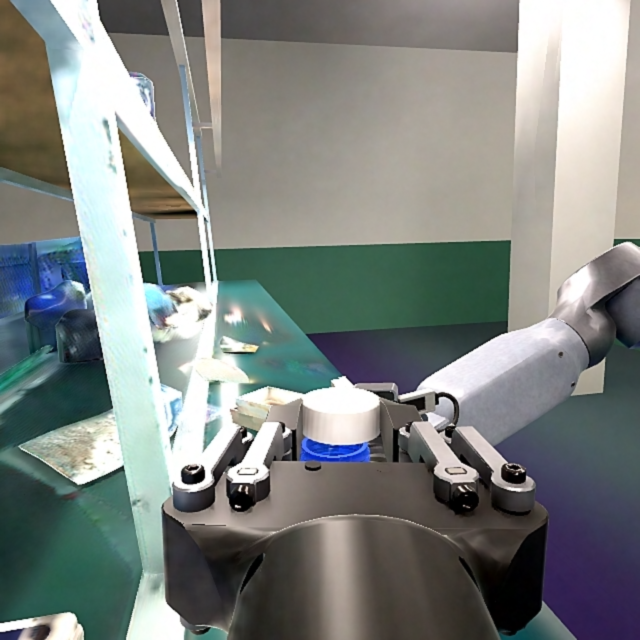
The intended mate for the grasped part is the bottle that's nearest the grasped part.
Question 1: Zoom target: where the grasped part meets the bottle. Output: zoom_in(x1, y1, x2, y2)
zoom_in(260, 350, 420, 510)
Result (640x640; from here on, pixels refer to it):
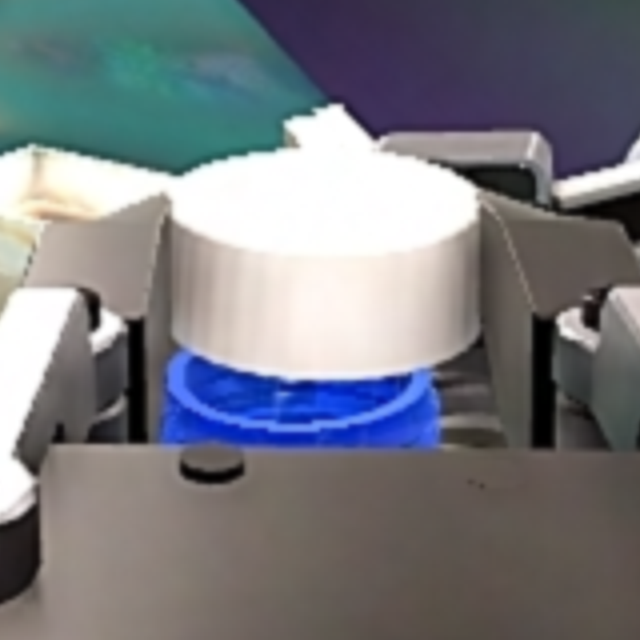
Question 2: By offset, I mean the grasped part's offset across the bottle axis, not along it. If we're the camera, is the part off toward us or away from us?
away from us
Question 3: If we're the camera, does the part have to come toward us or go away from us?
toward us
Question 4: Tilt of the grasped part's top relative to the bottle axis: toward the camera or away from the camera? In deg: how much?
Away, 1 degree
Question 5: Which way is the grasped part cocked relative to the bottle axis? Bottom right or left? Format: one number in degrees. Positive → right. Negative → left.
-1
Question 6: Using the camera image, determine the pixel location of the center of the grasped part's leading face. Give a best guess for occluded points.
(323, 318)
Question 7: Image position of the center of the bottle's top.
(297, 371)
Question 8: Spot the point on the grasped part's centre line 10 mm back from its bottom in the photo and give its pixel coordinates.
(323, 235)
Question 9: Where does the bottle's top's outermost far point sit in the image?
(297, 320)
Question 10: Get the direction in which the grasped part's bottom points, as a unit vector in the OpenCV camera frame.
[0.00, 0.99, 0.15]
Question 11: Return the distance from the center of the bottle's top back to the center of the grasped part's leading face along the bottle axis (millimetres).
4 mm
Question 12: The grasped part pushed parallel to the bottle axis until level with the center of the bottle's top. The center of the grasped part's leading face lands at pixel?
(323, 348)
